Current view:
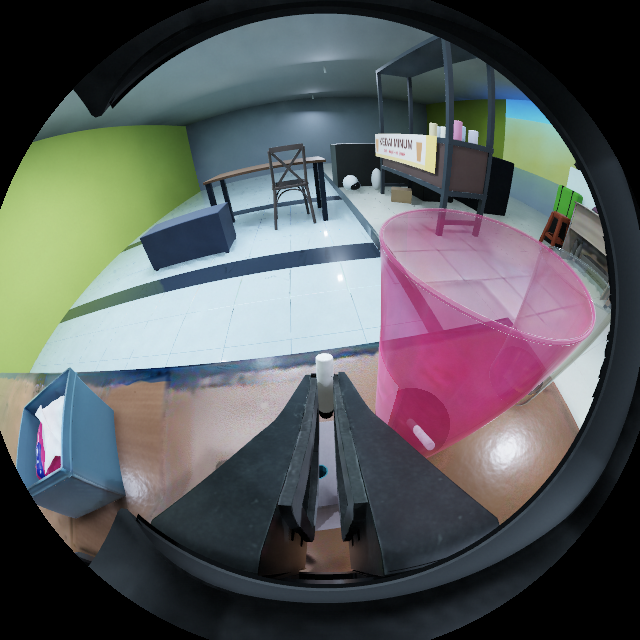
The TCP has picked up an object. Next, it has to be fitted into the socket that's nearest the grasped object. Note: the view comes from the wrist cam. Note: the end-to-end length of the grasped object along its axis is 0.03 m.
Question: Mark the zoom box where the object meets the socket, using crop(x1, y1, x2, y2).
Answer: crop(270, 330, 430, 490)
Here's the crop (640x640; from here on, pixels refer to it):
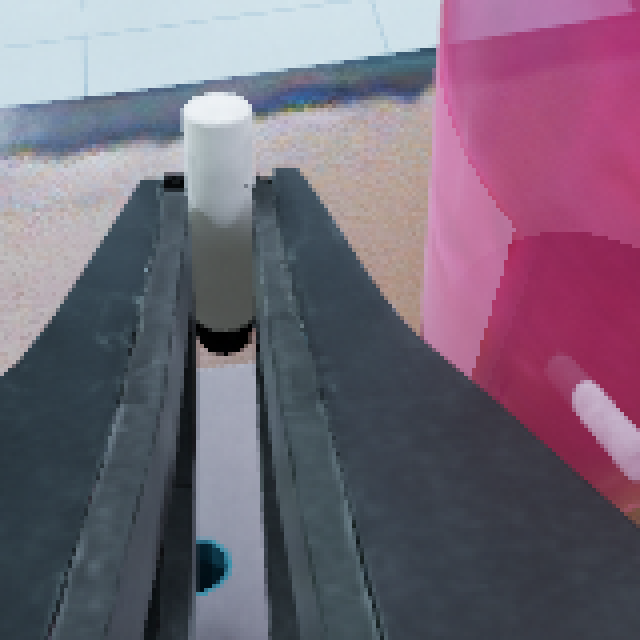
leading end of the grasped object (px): (224, 349)
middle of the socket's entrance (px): (195, 566)
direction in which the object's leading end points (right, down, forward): [0.04, 0.95, 0.30]
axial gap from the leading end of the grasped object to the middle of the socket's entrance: 32.2 mm
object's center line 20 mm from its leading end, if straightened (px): (220, 195)
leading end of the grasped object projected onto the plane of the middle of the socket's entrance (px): (228, 529)
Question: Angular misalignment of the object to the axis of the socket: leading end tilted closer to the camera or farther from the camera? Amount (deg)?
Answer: 1° farther
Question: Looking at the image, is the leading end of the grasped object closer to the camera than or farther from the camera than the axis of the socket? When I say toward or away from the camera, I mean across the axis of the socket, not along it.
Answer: farther
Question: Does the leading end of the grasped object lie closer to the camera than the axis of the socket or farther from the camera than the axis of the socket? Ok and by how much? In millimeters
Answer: 6.1 mm farther
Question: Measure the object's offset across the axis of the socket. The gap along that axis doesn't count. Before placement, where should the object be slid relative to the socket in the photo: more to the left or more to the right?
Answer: It should be slid more to the left.
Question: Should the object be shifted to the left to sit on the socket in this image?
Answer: Yes
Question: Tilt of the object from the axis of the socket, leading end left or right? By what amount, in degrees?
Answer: 1° right
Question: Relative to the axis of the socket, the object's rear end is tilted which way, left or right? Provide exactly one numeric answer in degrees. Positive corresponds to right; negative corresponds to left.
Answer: -1
